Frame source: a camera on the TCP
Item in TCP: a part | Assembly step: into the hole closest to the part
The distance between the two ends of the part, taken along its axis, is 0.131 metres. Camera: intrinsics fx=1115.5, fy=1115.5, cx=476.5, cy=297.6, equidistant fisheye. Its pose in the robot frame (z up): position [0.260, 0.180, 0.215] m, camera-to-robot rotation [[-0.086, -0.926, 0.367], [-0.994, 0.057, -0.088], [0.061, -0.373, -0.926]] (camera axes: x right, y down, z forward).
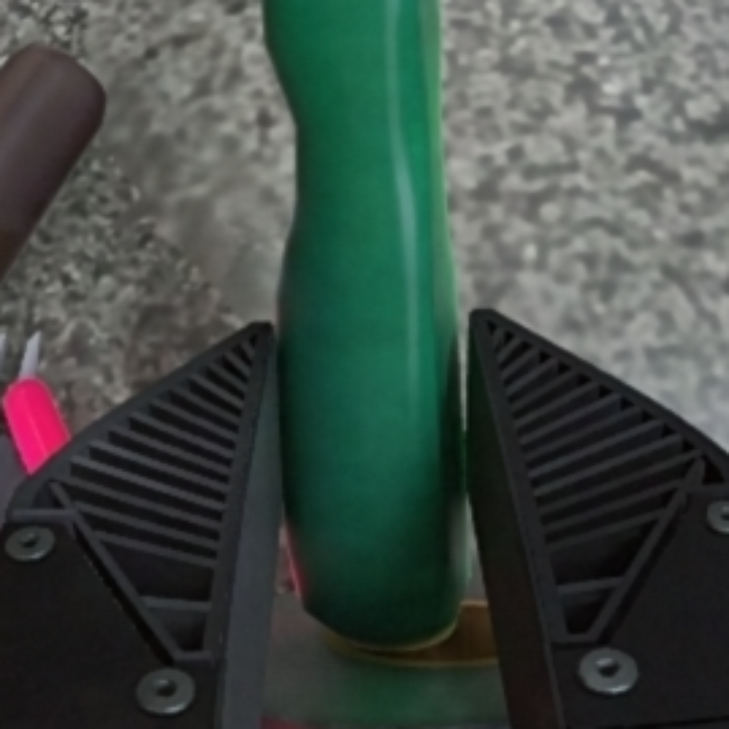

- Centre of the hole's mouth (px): (443, 631)
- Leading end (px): (394, 631)
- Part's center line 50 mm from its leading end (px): (370, 291)
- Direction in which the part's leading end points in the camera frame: [0.04, 0.97, 0.25]
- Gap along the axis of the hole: 1.8 mm
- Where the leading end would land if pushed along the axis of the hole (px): (395, 643)

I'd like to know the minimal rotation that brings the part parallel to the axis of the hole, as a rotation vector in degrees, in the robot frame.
[0, 13, 0]

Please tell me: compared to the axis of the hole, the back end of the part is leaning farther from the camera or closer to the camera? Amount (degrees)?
Closer, 13°

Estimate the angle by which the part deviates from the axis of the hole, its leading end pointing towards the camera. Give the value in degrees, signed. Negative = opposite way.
-13

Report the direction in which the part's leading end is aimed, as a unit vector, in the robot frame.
[-0.81, 0.00, -0.59]

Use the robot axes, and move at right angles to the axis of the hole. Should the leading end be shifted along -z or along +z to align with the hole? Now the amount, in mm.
-z, 3.9 mm

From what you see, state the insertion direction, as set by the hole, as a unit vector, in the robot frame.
[-0.92, 0.00, -0.39]

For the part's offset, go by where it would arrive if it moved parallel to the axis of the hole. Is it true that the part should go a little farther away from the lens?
Yes

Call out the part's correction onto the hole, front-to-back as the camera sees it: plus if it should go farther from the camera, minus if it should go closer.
+4.4 mm
